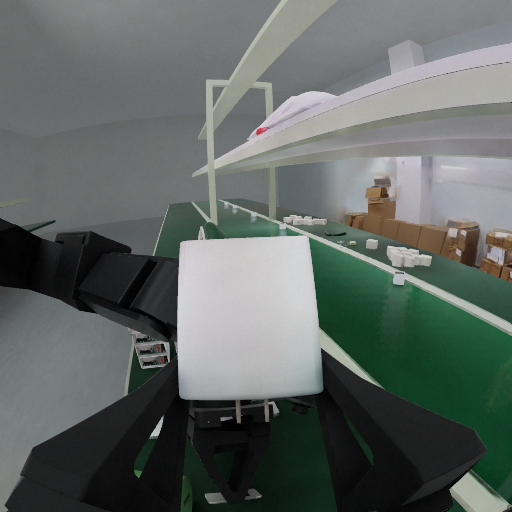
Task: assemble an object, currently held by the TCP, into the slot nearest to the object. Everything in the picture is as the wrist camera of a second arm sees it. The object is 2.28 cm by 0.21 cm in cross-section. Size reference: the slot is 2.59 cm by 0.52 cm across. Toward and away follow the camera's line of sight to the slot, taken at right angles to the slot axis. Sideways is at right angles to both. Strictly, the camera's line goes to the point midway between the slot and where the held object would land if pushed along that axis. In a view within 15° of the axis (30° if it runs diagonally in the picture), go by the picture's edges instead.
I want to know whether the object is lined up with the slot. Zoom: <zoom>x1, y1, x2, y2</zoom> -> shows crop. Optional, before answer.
<zoom>140, 372, 280, 512</zoom>
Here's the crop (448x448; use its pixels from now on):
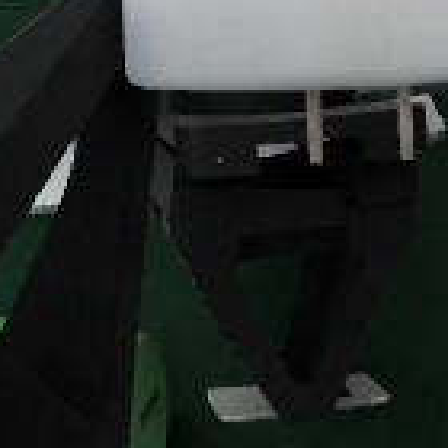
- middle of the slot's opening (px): (149, 407)
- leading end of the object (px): (213, 405)
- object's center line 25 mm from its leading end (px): (296, 398)
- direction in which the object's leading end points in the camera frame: [-0.94, -0.13, -0.33]
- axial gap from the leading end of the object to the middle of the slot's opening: 17.9 mm
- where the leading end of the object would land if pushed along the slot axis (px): (153, 402)
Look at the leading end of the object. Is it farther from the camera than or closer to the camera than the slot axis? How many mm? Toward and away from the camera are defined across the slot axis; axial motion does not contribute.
Can't tell exactly from this view: probably between 1.0 mm closer and 16.0 mm farther. I'd look again from closer, or from another side.
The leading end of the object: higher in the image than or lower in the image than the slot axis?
higher
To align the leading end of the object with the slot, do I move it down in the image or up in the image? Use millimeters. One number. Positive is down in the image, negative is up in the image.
1.8
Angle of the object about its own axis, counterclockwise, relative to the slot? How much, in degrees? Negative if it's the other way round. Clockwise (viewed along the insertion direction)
0
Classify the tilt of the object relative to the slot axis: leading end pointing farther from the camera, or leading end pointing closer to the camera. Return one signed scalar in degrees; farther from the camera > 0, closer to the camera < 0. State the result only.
-18
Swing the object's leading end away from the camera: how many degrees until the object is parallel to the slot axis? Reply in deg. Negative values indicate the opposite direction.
18
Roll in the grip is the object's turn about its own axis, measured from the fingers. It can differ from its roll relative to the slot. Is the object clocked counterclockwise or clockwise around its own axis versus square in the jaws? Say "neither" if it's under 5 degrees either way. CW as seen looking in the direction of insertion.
neither
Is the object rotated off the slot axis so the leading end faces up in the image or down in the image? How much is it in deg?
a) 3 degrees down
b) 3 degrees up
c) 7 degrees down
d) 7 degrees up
c
